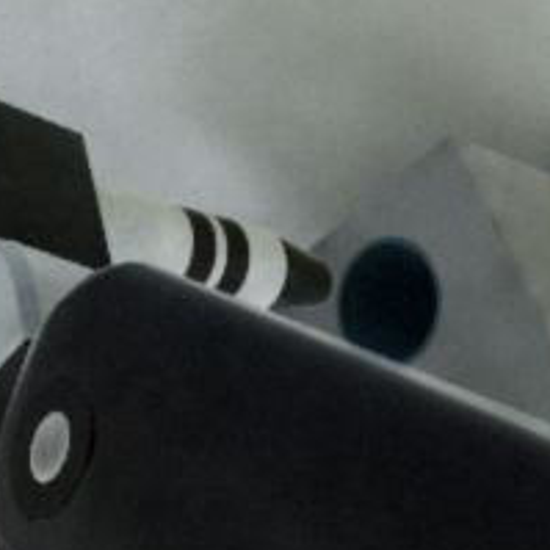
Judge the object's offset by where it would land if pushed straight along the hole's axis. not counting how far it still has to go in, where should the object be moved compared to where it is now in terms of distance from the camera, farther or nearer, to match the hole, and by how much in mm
farther, 3.4 mm

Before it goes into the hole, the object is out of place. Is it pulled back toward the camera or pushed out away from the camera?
Pulled back

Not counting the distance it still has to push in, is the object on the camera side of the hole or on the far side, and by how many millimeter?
On the camera side, 3.4 mm.

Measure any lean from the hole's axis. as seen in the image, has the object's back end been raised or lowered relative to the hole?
it's been lowered.
